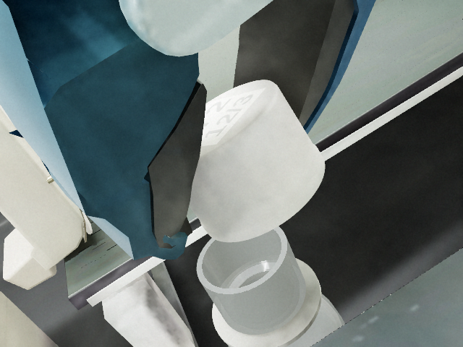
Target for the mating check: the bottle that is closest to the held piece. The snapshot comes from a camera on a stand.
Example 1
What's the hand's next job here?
Swing the held piece's top 9 degrees right and 7 degrees to the near side, pivoting on its lower end. Move the held piece 15.3 mm left and 12.0 mm to the far side. Then push it straight on.

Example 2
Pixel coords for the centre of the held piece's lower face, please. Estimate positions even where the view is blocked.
(261, 190)

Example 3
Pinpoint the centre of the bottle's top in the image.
(240, 253)

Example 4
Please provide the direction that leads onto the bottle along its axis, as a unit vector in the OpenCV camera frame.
[0.36, 0.76, 0.54]

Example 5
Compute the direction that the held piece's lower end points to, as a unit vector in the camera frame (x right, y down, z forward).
[0.52, 0.74, 0.42]

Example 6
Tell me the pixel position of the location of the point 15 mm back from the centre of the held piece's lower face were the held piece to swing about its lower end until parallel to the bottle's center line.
(244, 151)

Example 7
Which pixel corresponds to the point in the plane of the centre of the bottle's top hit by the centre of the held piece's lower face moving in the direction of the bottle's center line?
(290, 256)
